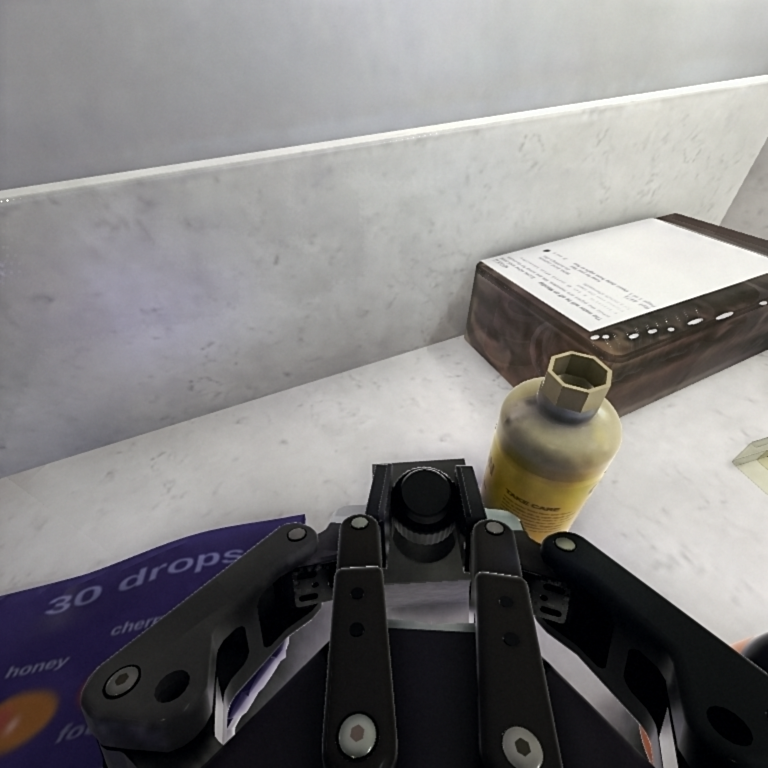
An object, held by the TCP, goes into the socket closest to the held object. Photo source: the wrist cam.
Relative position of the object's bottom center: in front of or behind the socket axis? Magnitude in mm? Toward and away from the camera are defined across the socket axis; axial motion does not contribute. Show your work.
Bottom at (424, 510), socket at (424, 529)
Gap along the axis ≈ 21.5 mm
Pushed straight in, it lands at (423, 533)
Its miss has a component of 4.3 px toward the viewer
Scale that way ≈ 2.14 px/mm
Offset = 4.3 / 2.14 = 2.0 mm
Answer: In front, 2.0 mm
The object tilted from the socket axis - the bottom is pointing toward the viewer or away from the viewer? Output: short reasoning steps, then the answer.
If it were straight, the object would be seen about 28° from end-on
It's seen about 19° from end-on
Its back end leans 28 - 19 = 9° toward the viewer, so its bottom points away from the viewer
Answer: Away
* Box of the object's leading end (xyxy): [391, 479, 457, 545]
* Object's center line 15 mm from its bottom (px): (425, 496)
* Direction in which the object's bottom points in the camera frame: [0.07, 0.61, 0.79]
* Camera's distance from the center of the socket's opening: 18.7 cm
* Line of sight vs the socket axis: 25°
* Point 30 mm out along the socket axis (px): (425, 495)
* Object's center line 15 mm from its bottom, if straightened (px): (425, 491)
